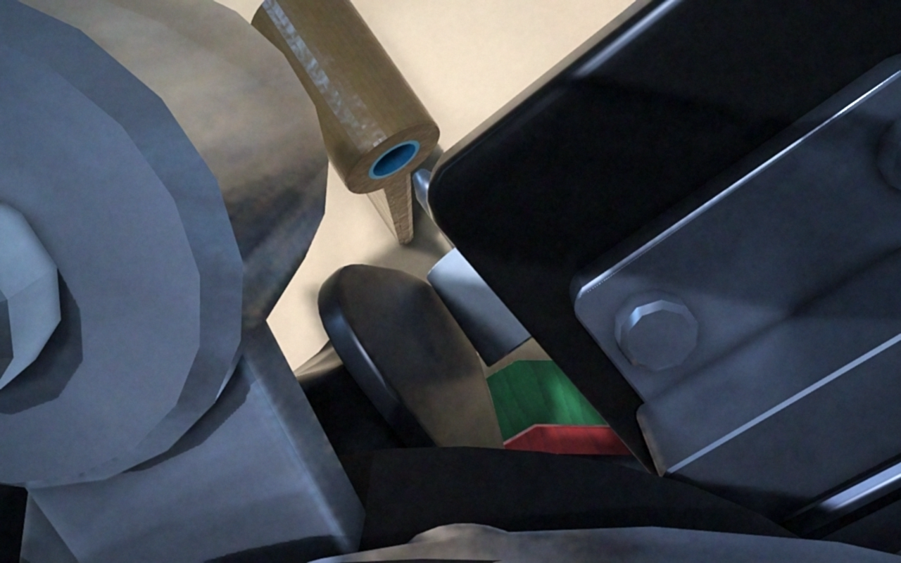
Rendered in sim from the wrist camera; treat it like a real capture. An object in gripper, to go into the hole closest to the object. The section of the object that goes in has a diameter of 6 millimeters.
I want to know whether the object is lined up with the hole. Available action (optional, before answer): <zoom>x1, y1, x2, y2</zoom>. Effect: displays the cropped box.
<zoom>330, 80, 450, 200</zoom>
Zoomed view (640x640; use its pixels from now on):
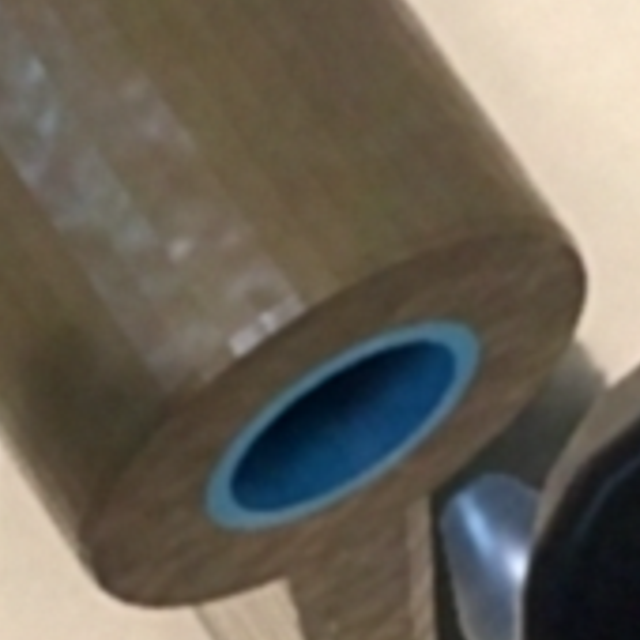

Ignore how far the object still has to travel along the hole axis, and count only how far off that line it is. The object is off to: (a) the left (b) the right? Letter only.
b

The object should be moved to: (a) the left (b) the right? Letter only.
a

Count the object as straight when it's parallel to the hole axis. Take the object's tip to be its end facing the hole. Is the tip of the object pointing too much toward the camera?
Yes

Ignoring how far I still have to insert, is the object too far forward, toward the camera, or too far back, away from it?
It's too far forward.

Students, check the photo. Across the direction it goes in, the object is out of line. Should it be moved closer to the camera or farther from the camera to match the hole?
Farther

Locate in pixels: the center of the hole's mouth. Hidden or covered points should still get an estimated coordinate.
(343, 427)

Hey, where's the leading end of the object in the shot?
(469, 492)

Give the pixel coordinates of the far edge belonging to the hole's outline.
(372, 467)

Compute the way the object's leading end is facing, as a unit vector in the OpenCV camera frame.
[-0.56, -0.81, 0.14]

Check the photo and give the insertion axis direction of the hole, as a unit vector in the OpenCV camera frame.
[-0.54, -0.81, 0.20]

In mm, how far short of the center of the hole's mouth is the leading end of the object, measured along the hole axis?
6.2 mm

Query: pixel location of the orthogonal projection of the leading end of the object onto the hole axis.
(434, 561)

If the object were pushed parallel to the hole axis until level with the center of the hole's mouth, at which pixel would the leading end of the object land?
(376, 356)

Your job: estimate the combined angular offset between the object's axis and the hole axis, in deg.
4 degrees
